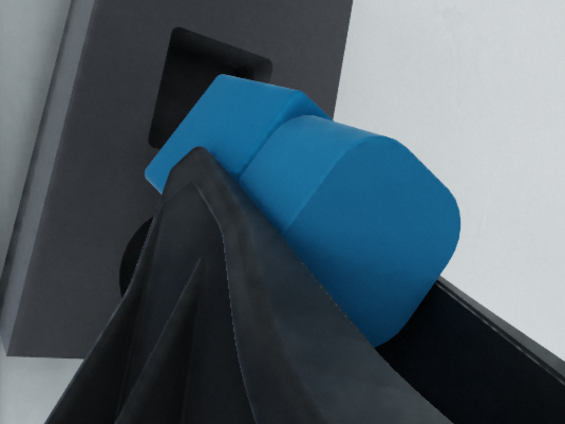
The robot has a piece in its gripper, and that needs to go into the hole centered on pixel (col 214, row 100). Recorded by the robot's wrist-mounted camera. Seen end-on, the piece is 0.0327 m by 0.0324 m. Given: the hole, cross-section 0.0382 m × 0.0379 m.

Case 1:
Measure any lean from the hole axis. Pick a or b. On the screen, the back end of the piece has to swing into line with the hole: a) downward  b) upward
b

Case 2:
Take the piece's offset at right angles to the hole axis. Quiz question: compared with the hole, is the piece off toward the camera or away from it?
Toward it

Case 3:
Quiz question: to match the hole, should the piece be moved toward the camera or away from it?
Away from it

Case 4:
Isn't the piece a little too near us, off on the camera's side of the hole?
Yes

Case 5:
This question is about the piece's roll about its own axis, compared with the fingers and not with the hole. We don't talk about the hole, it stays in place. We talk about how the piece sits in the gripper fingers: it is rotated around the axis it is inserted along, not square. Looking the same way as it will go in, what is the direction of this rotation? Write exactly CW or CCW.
CW

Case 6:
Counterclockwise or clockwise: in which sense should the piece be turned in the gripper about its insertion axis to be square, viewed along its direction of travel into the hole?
Counterclockwise

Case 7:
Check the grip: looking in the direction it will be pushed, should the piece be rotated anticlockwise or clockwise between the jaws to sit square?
It should be rotated anticlockwise between the jaws.

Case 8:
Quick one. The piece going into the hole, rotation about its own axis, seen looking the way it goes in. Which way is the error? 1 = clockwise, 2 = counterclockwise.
1

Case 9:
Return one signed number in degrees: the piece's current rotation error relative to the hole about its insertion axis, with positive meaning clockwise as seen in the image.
23

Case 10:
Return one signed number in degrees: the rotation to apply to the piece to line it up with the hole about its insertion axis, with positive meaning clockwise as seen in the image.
-23

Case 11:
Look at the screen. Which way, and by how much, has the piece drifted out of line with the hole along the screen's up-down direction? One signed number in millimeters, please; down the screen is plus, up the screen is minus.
+16.9 mm

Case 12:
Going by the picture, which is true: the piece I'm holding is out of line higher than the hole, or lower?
lower

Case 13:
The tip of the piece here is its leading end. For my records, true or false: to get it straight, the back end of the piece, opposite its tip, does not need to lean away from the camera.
False
